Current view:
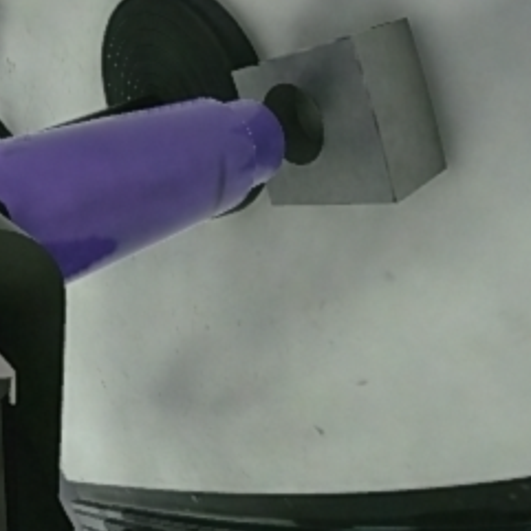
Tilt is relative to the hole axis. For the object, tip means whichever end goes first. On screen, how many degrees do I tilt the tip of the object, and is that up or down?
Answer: 2°, up
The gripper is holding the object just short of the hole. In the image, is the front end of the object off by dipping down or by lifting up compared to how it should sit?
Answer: down
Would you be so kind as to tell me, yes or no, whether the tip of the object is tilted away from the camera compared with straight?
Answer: Yes
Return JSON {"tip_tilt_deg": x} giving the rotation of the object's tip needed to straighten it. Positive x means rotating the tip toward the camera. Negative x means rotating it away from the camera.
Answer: {"tip_tilt_deg": 16}
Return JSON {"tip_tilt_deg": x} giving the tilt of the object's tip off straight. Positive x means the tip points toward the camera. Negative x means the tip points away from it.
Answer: {"tip_tilt_deg": -16}
